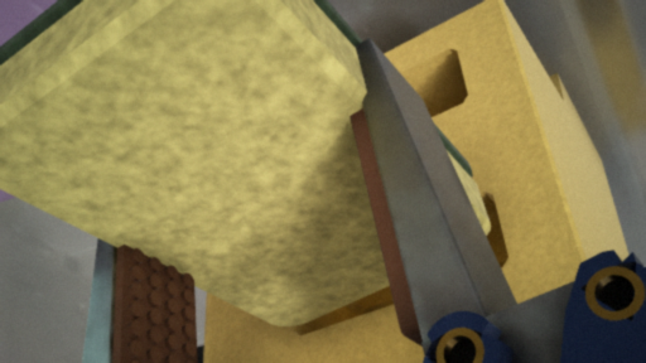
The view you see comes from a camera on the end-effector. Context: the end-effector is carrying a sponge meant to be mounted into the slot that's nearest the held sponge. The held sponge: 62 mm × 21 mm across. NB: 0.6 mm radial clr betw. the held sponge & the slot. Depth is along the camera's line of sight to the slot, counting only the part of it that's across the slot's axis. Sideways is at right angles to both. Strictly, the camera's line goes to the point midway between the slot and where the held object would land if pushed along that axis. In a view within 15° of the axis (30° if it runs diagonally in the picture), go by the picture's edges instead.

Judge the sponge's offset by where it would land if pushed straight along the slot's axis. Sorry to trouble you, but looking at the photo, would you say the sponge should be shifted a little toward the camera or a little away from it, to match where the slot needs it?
away

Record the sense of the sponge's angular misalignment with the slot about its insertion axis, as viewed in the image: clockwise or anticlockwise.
anticlockwise

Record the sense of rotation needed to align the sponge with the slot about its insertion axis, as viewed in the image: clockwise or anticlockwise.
clockwise

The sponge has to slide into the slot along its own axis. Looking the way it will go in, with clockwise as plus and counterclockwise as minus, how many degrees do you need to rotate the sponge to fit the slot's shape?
+5°
